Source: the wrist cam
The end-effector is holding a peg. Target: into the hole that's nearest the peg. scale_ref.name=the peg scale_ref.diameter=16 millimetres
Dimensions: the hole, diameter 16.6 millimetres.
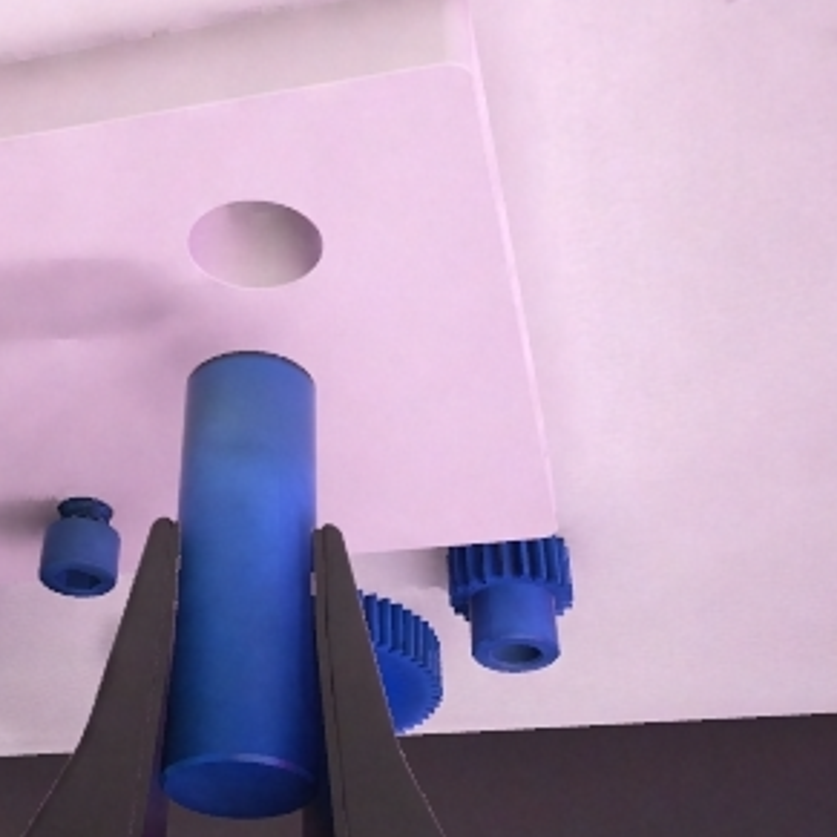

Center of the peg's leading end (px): [250, 388]
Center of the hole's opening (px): [254, 247]
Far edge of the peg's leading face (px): [249, 426]
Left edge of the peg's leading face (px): [185, 385]
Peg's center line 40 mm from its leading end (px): [241, 696]
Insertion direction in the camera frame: [0.06, -0.78, 0.62]
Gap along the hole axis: 16.6 mm
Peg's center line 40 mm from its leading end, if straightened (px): [237, 701]
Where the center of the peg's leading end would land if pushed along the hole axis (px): [255, 283]

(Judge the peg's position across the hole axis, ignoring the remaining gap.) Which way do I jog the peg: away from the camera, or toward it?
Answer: toward

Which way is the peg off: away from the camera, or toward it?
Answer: away

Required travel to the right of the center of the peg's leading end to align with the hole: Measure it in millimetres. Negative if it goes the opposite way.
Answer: -0.2

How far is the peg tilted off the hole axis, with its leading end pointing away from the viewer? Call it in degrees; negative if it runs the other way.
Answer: 2

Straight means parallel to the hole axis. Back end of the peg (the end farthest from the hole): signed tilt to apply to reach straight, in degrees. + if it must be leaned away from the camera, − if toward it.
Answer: 2°
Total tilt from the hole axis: 2 deg
